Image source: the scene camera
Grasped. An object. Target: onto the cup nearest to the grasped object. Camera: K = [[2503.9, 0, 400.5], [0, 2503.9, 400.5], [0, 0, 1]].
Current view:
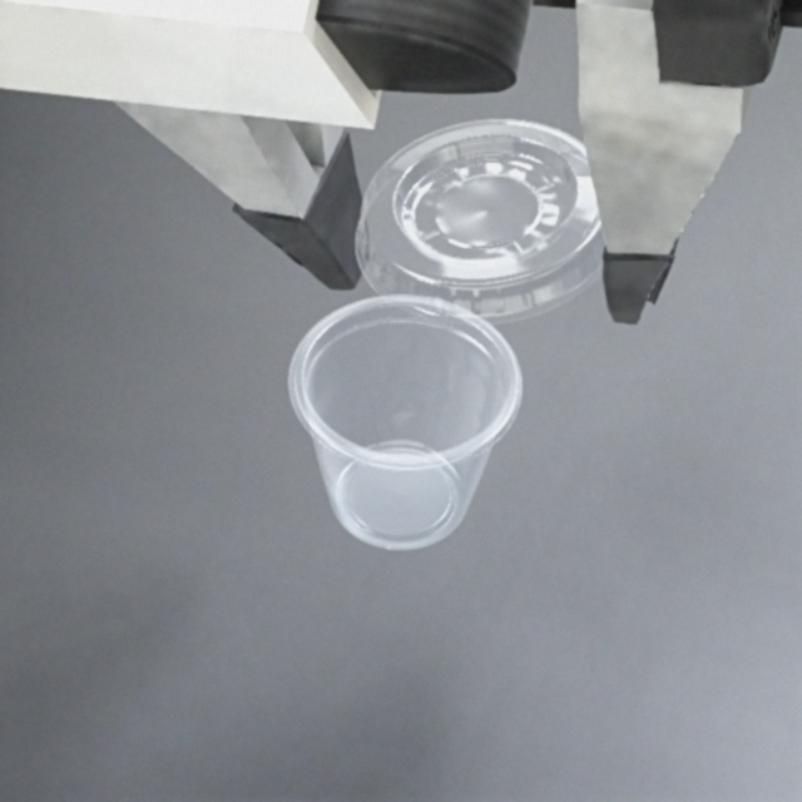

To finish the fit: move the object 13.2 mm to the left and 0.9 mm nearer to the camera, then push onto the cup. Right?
Not yet. Swing the object's upper end 9 deg to the right and 2 deg nearer to the camera, pivoting on its leading end. Then make that move, and guide it straight on.
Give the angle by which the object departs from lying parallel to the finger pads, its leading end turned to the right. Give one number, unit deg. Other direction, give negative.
0
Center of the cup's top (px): [405, 377]
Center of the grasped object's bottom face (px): [489, 230]
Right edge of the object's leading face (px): [625, 223]
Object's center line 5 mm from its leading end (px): [486, 208]
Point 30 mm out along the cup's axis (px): [411, 263]
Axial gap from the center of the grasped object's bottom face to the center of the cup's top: 38.7 mm
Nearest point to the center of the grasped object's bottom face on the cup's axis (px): [413, 228]
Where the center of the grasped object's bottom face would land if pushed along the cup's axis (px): [476, 378]
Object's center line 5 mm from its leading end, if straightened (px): [491, 209]
